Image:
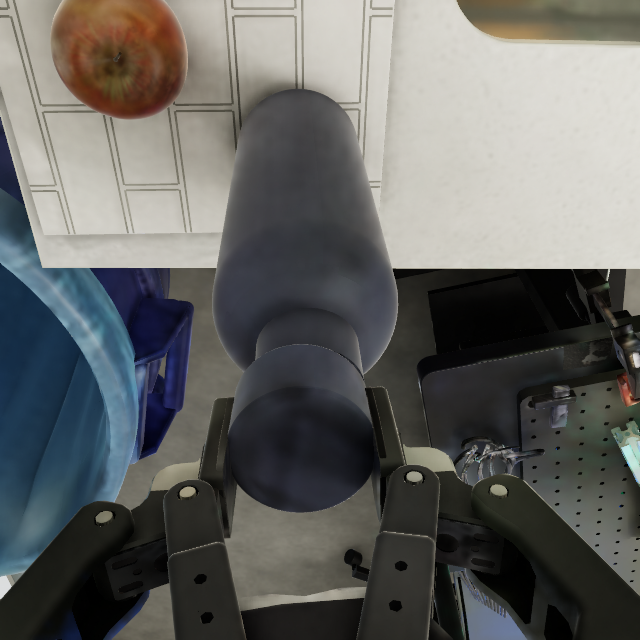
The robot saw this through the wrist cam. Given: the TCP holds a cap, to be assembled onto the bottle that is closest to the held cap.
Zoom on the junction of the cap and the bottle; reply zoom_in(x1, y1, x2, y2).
zoom_in(190, 270, 440, 520)
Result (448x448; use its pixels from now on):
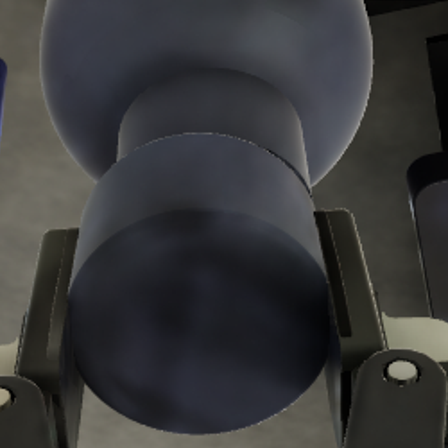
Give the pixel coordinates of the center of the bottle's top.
(214, 216)
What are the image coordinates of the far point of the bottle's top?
(216, 286)
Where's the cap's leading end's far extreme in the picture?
(203, 336)
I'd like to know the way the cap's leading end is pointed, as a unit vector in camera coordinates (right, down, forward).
[-0.03, -0.40, 0.91]
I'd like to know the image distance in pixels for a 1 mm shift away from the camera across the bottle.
4.0
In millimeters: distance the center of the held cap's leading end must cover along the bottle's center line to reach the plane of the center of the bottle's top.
6.2 mm
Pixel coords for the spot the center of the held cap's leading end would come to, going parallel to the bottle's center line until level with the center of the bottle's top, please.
(198, 213)
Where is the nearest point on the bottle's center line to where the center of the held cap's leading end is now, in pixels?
(215, 240)
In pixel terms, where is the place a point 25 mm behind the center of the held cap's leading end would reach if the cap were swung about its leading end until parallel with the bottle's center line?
(202, 348)
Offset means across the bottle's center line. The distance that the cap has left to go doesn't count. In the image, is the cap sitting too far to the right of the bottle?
No
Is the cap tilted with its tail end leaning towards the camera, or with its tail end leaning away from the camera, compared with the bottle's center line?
towards
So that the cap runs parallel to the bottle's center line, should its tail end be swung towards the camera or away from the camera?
away
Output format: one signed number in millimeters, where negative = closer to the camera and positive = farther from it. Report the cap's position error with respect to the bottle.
-0.9
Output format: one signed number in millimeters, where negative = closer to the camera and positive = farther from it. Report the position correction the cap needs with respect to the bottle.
0.9
